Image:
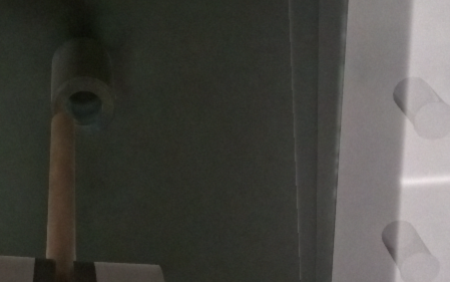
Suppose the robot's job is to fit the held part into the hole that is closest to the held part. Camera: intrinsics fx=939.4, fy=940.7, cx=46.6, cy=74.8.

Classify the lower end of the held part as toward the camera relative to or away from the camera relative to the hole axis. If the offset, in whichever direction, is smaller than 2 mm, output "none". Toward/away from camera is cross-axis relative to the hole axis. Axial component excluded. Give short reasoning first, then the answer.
Leading end at (63, 121), hole at (84, 108)
Gap along the axis ≈ 12.1 mm
Pushed straight in, it lands at (63, 77)
Its miss has a component of 31.4 px toward the camera
Scale that way ≈ 7.67 px/mm
Offset = 31.4 / 7.67 = 4.1 mm
Answer: toward
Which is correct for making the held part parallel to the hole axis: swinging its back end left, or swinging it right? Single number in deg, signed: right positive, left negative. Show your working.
Leading end at (63, 121)
20 mm back along its center line: (61, 237)
If it were straight, that would be at (63, 219)
The difference has a component of 3.3 px left
At about 11.4 px/mm, that's 3.3 / 11.4 = 0.3 mm
Its back end leans asin(0.3 / 20) = 1° that way, so its leading end points right
Answer: 1
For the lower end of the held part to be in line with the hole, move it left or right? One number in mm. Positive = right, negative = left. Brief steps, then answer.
Leading end at (63, 121), hole at (84, 108)
Gap along the axis ≈ 12.1 mm
Pushed straight in, it lands at (63, 77)
Its miss has a component of 20.0 px left
Scale that way ≈ 8.36 px/mm
Offset = 20.0 / 8.36 = 2.4 mm
Answer: 2.4
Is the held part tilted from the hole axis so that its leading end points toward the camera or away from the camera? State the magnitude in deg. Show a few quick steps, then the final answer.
If it were straight, the held part would be seen about 25° from end-on
It's seen about 31° from end-on
Its back end leans 31 - 25 = 6° away from the camera, so its leading end points toward the camera
Answer: toward, 6 degrees
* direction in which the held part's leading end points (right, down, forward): [0.02, -0.47, 0.88]
